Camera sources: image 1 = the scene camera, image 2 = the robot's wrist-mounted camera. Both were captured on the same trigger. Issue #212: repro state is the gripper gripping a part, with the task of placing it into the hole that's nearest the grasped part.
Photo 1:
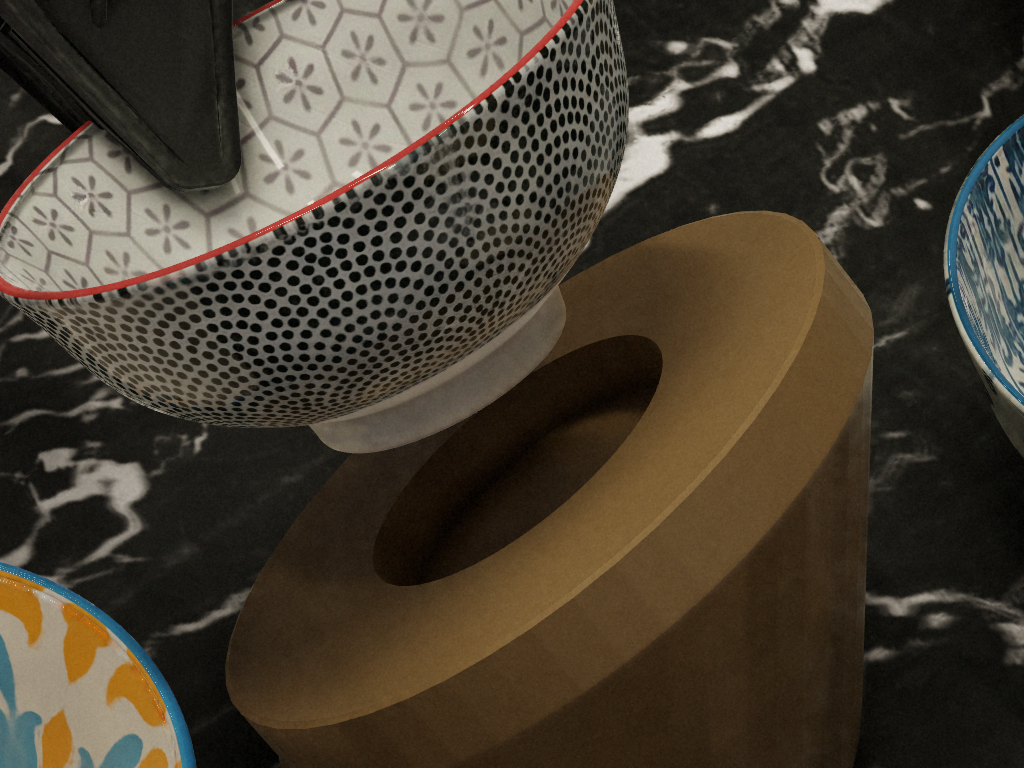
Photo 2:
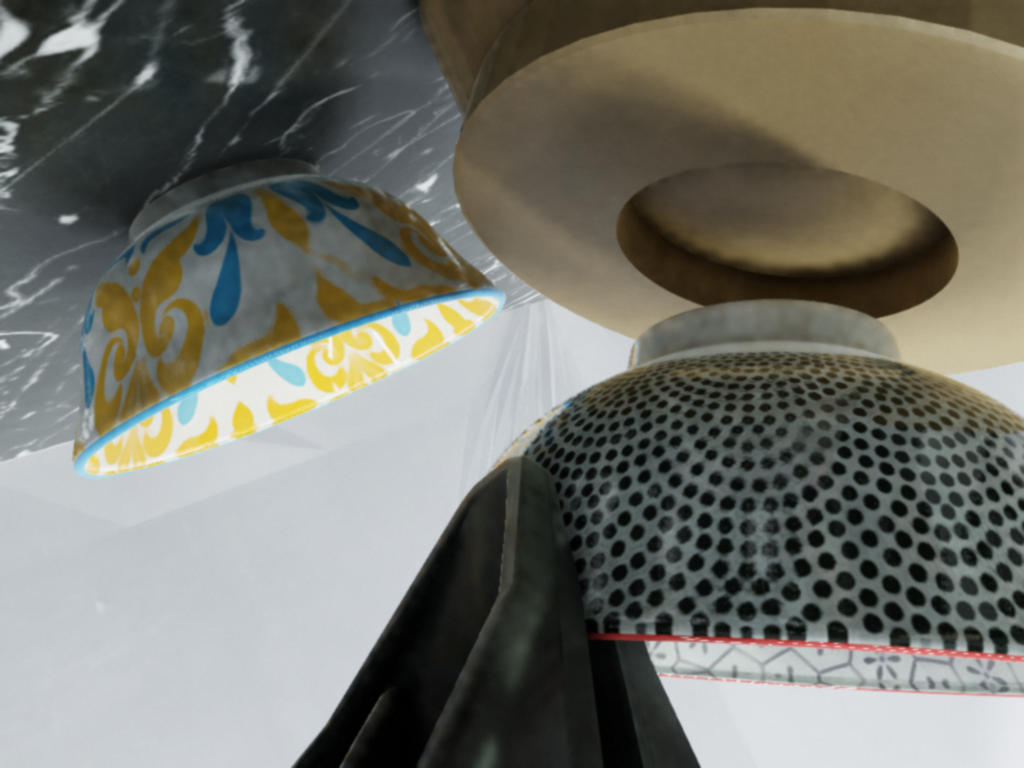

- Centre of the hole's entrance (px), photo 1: (515, 458)
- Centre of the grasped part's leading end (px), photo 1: (444, 374)
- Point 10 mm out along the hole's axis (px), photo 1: (481, 417)
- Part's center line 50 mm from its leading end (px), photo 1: (309, 134)
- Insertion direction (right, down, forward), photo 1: [0.60, 0.73, 0.33]
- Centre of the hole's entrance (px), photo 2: (776, 255)
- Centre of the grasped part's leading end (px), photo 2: (758, 352)
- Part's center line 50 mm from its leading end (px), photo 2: (766, 624)
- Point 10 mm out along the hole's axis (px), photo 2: (768, 301)
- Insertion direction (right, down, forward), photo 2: [0.24, -0.93, 0.28]
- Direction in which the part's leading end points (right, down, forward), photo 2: [0.07, -0.94, 0.34]
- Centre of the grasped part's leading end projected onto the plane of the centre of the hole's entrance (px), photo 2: (775, 256)
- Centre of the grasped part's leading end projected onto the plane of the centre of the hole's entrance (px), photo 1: (515, 459)
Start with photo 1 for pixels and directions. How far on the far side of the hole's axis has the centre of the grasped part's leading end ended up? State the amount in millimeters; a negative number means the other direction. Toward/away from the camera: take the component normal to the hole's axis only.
-0.2
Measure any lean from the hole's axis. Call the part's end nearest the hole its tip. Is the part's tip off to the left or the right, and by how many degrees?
The left, 9.7°
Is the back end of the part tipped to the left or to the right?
right
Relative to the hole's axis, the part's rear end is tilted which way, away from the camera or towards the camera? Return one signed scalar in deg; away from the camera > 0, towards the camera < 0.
-2.8
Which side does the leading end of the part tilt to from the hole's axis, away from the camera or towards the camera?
Away
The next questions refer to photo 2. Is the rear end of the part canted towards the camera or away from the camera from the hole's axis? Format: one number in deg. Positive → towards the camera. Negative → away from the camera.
0.8
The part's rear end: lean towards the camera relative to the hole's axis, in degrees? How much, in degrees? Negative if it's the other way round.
0.8
